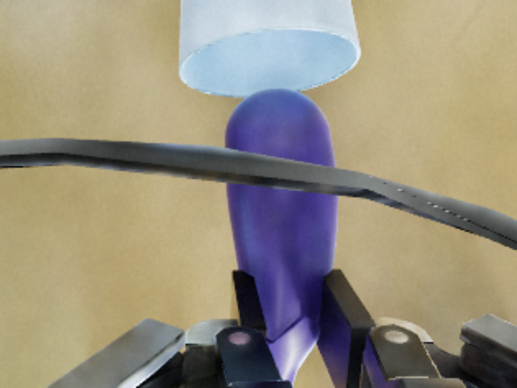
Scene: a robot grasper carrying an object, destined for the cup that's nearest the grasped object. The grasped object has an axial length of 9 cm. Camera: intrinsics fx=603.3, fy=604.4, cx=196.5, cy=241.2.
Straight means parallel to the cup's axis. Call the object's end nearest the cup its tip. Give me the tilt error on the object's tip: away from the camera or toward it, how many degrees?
Toward the camera, 3°
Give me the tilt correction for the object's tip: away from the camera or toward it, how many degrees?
Away from the camera, 3°
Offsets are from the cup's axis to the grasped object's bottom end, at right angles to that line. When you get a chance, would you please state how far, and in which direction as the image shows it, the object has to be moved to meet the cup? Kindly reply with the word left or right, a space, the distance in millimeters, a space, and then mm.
left 1 mm
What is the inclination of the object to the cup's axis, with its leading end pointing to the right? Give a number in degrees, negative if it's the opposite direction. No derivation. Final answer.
0
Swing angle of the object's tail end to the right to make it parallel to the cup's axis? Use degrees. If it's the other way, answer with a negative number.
0
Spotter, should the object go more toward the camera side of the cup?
Yes
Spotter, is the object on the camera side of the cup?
No
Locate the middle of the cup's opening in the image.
[268, 67]
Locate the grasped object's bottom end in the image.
[272, 89]
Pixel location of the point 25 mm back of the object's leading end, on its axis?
[278, 175]
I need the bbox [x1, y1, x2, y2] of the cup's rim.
[183, 30, 356, 96]
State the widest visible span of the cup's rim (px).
174
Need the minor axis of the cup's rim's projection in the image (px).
63
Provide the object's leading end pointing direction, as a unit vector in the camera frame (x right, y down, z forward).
[-0.07, -1.00, 0.03]
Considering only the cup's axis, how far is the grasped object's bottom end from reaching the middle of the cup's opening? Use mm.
3 mm
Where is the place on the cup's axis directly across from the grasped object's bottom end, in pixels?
[269, 76]
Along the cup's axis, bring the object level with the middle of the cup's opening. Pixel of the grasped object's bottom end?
[271, 80]
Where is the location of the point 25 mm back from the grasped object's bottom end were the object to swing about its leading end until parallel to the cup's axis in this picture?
[279, 175]
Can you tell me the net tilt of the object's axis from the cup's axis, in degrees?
3
